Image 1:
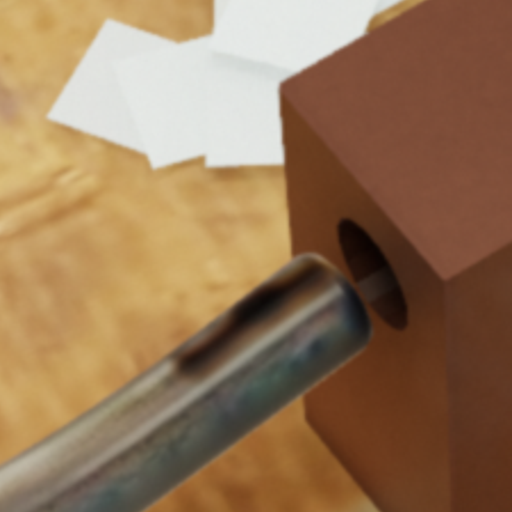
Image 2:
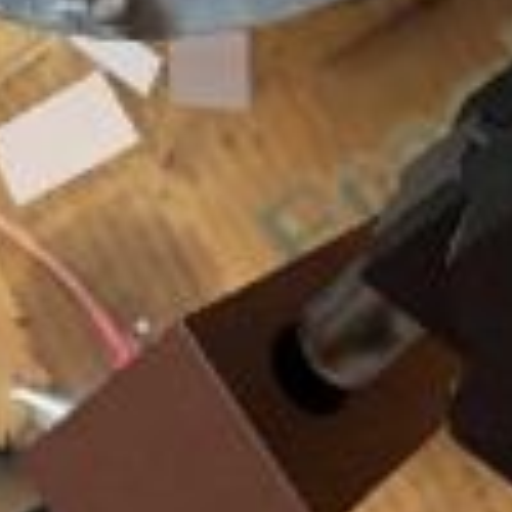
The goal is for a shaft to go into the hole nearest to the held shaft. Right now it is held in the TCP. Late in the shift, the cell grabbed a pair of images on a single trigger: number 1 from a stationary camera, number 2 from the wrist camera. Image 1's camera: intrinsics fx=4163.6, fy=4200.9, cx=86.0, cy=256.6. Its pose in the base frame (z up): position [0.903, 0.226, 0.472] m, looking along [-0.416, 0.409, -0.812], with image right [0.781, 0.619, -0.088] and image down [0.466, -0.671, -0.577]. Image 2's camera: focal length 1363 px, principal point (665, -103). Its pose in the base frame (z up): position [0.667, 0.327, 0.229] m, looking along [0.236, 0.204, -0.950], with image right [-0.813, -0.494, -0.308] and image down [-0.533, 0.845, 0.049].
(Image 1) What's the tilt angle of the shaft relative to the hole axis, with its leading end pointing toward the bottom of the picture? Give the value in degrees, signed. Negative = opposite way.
-3
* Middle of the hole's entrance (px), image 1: (372, 274)
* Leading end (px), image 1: (348, 291)
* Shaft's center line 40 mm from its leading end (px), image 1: (84, 470)
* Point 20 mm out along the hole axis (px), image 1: (236, 355)
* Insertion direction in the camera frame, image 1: [0.84, -0.48, 0.25]
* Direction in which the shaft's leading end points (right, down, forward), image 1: [0.80, -0.52, 0.29]
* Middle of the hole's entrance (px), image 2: (311, 368)
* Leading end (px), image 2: (329, 353)
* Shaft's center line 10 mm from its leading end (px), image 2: (372, 313)
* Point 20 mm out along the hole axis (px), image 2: (403, 294)
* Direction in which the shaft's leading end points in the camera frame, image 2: [-0.69, 0.67, 0.26]
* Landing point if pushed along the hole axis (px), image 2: (312, 366)
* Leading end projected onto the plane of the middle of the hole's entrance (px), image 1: (373, 277)
